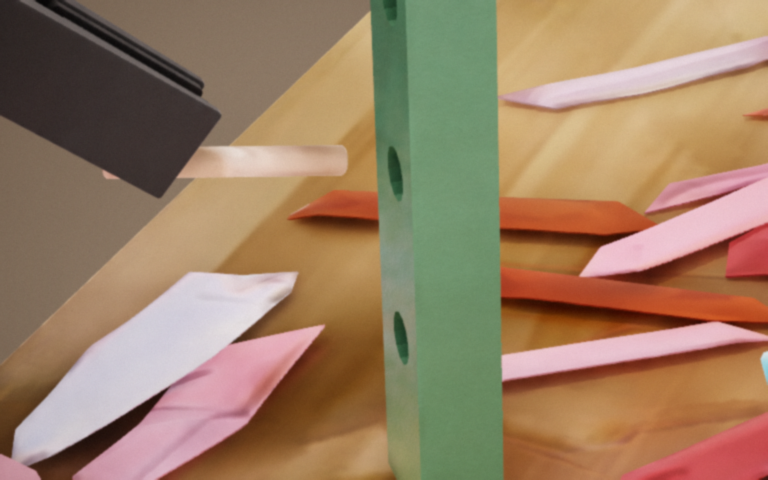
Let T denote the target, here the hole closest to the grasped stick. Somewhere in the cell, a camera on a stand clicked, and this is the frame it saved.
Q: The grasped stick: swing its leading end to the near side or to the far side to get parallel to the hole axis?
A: near side
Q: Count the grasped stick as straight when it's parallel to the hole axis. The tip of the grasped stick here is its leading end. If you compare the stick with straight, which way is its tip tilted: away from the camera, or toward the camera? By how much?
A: Away from the camera, 3 degrees
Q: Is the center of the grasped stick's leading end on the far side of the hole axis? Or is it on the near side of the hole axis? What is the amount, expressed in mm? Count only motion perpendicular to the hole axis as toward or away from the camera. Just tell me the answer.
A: 2.8 mm to the near side
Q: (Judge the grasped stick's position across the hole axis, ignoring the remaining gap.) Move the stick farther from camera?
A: Yes
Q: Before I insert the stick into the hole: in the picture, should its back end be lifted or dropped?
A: Dropped
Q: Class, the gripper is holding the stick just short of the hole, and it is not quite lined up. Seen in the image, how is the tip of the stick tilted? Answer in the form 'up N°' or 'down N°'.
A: down 8°
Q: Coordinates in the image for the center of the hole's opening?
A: [395, 173]
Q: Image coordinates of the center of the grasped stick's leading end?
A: [344, 160]
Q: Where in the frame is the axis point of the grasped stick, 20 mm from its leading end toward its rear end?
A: [258, 161]
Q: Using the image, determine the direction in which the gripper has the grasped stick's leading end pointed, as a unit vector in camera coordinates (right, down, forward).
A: [0.96, -0.02, 0.27]
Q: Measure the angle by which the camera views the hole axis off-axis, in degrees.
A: 77
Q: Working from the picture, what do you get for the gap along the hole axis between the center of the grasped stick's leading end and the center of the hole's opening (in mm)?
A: 11.7
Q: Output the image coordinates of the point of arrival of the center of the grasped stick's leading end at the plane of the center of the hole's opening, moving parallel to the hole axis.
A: [394, 152]
